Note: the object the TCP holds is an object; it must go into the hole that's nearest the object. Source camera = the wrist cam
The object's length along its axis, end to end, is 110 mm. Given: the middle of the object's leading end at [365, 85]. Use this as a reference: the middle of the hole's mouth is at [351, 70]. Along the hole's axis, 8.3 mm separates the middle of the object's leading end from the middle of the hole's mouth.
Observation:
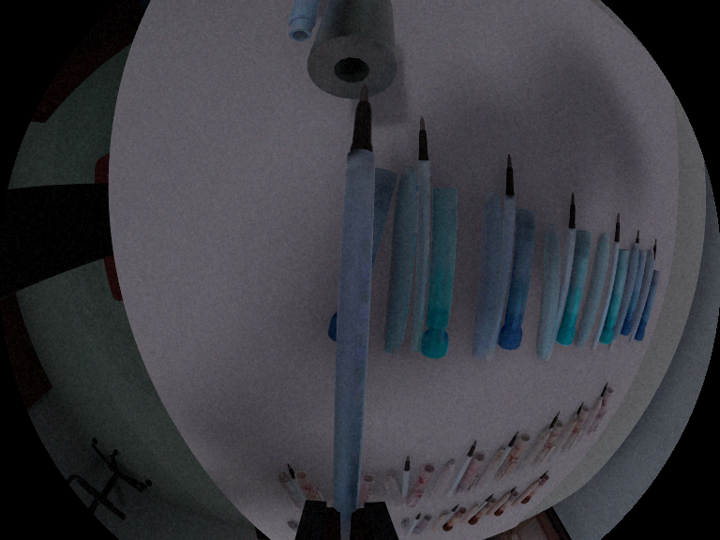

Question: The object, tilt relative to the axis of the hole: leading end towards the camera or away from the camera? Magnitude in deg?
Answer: 1 degree towards

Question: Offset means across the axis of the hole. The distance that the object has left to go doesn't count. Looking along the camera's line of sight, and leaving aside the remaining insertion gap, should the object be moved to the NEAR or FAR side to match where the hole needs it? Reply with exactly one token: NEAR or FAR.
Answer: FAR

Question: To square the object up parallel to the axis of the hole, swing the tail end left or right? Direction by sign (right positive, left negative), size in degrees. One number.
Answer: 0

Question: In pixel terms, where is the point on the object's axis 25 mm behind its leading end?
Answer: [360, 174]

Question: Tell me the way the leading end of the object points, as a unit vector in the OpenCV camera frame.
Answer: [0.05, -0.99, 0.10]

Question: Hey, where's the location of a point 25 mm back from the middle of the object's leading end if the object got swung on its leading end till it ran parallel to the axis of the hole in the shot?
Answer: [359, 173]

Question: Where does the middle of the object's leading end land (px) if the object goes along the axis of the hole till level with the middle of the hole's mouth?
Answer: [366, 65]
